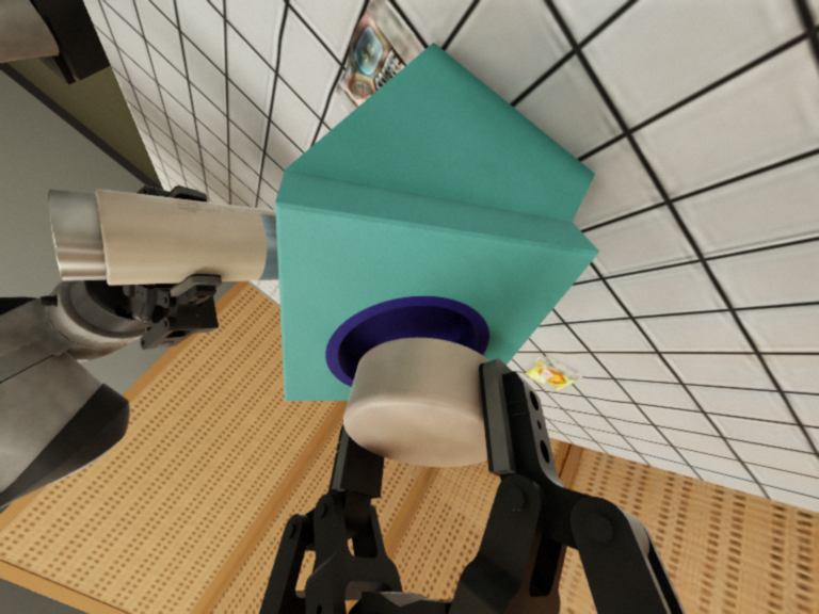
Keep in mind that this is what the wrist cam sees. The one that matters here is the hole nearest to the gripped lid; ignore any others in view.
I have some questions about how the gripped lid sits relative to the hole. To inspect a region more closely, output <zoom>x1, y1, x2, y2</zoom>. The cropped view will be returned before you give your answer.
<zoom>240, 240, 510, 510</zoom>
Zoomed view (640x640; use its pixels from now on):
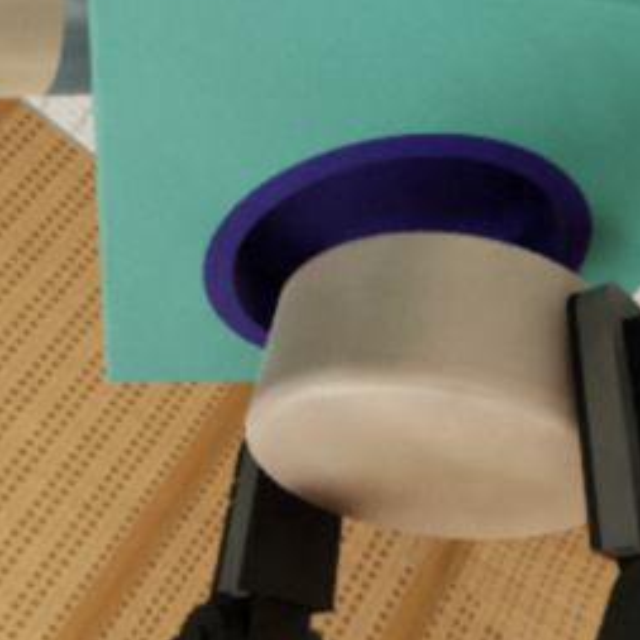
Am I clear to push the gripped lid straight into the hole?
No. Swing the gripped lid's tail end 15° to the right and 3° further from the camera, pivoting on its leading end. Move the gripped lid 5.6 mm to the left and 1.6 mm nearer to the camera. Then guide it straight in.
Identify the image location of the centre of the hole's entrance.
(402, 271)
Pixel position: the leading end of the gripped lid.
(444, 336)
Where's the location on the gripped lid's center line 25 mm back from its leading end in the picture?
(431, 468)
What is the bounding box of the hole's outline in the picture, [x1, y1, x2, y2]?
[233, 157, 564, 355]
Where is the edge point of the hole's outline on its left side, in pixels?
(238, 302)
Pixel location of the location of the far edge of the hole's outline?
(419, 350)
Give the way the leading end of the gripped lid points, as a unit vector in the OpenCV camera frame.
[0.12, -0.71, 0.69]
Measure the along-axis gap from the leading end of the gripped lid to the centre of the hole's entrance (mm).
15.2 mm
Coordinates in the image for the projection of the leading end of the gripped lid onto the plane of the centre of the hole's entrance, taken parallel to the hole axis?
(430, 270)
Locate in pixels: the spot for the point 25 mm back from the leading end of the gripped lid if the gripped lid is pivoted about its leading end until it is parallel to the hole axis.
(471, 469)
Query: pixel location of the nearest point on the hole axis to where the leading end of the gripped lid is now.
(414, 338)
